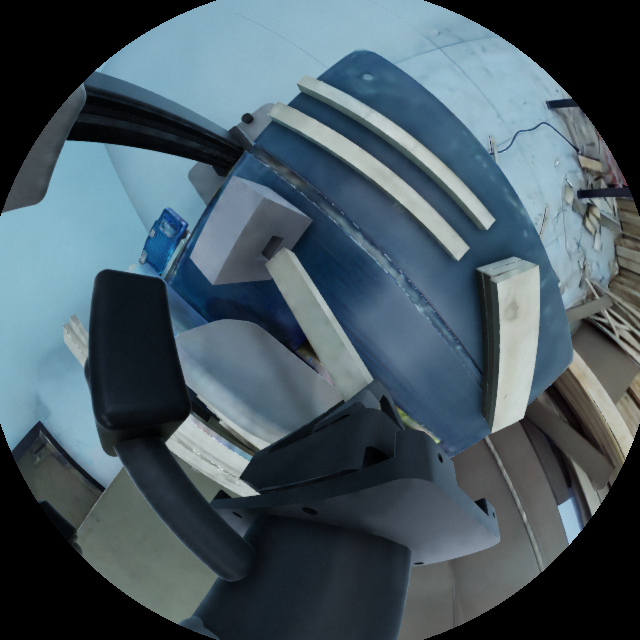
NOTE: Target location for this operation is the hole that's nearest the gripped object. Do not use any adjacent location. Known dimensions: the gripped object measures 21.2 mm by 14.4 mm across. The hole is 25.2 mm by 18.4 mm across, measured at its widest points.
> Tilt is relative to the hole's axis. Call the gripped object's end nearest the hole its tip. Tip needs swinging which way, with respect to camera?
Toward the camera.
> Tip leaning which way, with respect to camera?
Away from the camera.
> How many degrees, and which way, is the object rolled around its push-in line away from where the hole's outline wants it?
7° clockwise.
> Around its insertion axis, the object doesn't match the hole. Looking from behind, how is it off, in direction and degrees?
Clockwise by 7°
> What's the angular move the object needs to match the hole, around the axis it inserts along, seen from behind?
7 degrees counterclockwise
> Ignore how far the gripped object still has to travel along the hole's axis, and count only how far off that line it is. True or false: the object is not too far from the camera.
True
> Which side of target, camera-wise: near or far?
Near.
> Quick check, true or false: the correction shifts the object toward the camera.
False
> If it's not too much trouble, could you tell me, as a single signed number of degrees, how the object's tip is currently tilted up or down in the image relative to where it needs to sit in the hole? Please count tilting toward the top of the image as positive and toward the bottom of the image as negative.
+13°
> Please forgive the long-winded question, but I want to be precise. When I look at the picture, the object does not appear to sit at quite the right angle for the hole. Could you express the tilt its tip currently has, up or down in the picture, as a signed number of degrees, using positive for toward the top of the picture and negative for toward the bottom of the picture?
+13°
